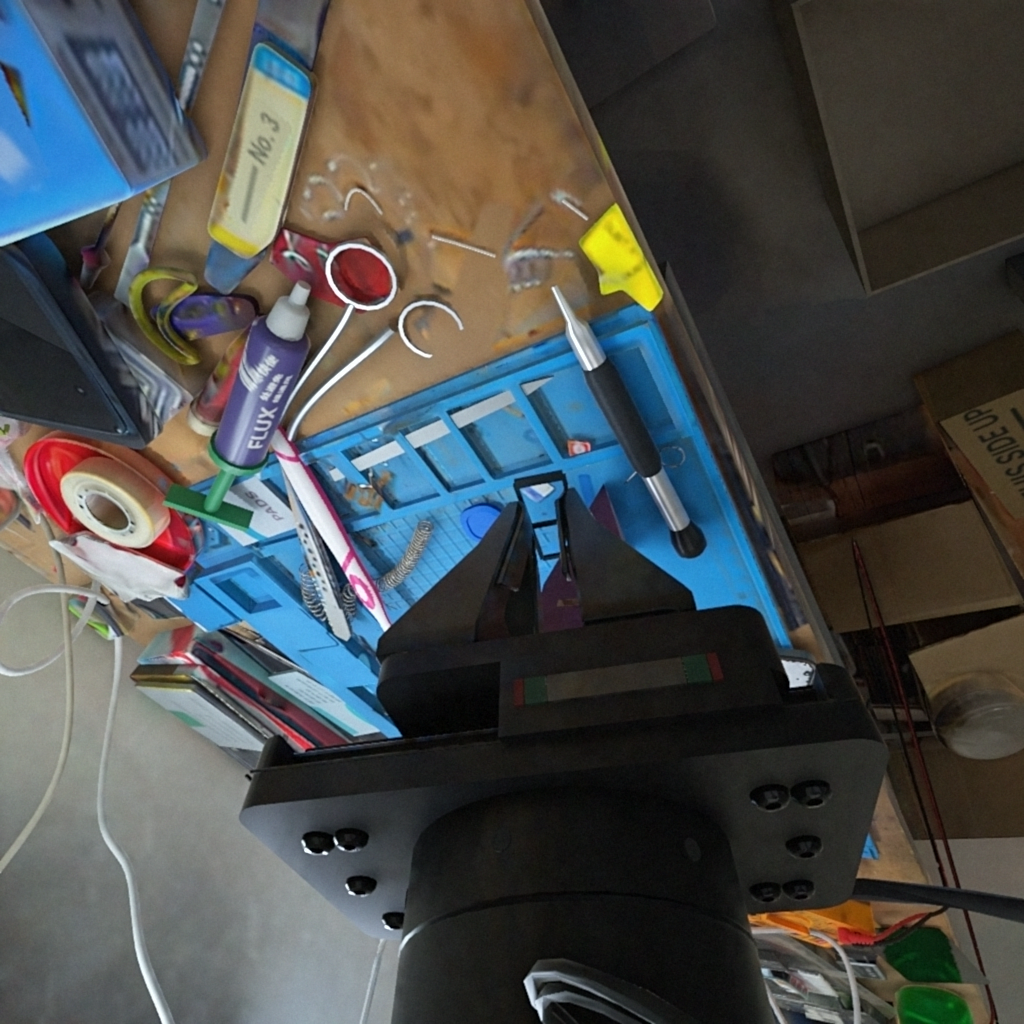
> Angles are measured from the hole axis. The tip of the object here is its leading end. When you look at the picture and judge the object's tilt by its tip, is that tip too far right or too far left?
The tip is too far left.
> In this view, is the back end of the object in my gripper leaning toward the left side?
No
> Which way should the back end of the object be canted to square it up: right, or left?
It should be canted left.
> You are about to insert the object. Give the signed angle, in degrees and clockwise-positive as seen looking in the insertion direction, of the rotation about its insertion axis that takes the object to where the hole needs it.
+12.3°
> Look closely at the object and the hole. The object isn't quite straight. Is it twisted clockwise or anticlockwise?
anticlockwise
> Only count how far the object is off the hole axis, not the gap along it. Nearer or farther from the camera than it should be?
nearer
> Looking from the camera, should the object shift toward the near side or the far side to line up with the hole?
Far side
